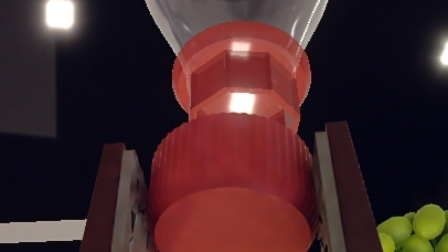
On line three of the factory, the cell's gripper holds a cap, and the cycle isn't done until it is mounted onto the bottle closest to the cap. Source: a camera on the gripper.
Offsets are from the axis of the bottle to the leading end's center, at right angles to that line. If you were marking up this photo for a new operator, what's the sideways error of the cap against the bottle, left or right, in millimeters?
Left, 2 mm

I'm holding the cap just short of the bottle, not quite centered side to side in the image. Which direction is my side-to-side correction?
Rightward.

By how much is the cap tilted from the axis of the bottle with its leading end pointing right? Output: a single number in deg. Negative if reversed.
+1.1

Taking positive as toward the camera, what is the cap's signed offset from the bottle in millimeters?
+8 mm

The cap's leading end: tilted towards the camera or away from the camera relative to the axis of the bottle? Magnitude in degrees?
Towards, 0.4°
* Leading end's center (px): x=232, y=171
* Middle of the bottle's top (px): x=243, y=129
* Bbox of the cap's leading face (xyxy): [152, 112, 313, 221]
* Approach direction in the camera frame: [0.02, -0.70, 0.72]
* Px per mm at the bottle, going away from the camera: 3.4
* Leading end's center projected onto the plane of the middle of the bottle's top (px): x=230, y=102
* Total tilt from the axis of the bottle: 1.2°
